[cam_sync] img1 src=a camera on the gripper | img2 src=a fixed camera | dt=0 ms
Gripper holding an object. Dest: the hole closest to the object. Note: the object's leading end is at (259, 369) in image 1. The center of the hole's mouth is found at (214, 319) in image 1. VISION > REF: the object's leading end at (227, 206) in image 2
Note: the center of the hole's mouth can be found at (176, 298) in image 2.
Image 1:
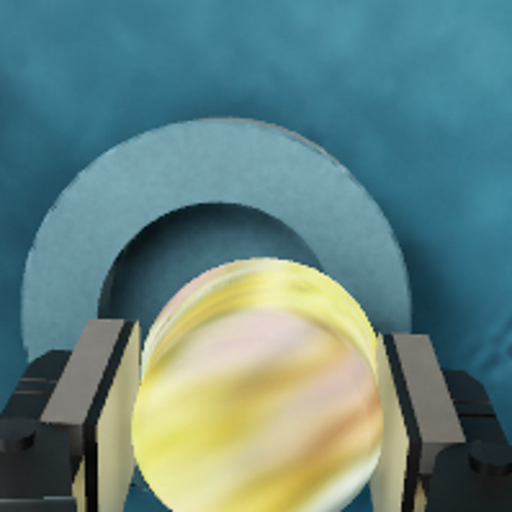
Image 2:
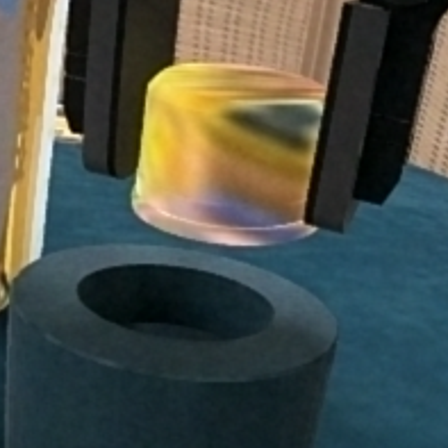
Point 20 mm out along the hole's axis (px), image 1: (205, 345)
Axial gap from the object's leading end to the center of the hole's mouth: 21.4 mm
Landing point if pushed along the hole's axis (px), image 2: (209, 313)

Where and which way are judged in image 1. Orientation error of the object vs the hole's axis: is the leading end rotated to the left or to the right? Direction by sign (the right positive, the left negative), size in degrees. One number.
0

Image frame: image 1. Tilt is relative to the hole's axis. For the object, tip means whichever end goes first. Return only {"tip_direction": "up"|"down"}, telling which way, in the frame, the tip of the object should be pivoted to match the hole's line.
{"tip_direction": "down"}

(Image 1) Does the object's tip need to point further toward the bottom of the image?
Yes
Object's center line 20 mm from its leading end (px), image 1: (255, 427)
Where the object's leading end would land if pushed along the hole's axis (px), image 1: (262, 338)
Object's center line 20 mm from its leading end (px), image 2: (240, 101)
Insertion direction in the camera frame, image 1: [0.03, -0.21, 0.98]
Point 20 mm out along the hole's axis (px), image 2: (190, 201)

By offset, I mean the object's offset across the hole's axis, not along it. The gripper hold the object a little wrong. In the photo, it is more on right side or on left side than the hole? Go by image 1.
Right side

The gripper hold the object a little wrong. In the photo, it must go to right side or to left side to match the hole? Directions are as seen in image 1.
Left side

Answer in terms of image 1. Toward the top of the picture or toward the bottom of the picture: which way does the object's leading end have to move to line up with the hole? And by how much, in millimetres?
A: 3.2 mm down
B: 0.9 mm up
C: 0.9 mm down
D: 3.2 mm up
D

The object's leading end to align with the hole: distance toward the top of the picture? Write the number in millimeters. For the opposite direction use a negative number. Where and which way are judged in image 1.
3.2

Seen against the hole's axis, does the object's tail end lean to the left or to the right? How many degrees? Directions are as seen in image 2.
Left, 3°

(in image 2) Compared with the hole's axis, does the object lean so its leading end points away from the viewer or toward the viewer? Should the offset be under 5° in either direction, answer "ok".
Away

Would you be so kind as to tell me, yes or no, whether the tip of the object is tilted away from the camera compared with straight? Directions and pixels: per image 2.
Yes
